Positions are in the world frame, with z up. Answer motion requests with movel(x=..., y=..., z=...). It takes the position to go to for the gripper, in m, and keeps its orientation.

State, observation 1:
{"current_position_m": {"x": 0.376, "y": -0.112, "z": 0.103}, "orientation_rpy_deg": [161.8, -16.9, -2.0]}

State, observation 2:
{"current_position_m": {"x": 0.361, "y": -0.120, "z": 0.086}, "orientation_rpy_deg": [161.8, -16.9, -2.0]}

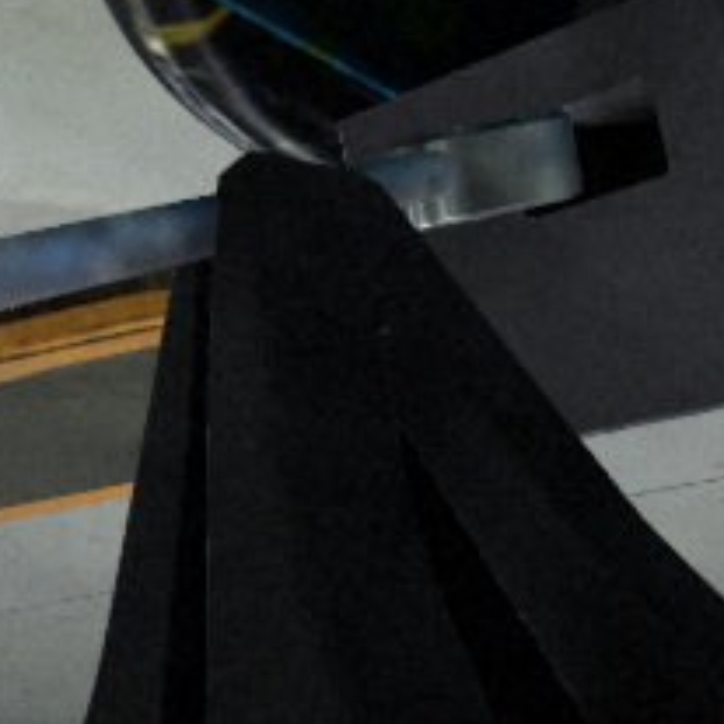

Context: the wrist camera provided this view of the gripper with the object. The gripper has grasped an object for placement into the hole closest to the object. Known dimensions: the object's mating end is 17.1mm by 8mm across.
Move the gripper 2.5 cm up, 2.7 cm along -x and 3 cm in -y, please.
movel(x=0.334, y=-0.150, z=0.111)
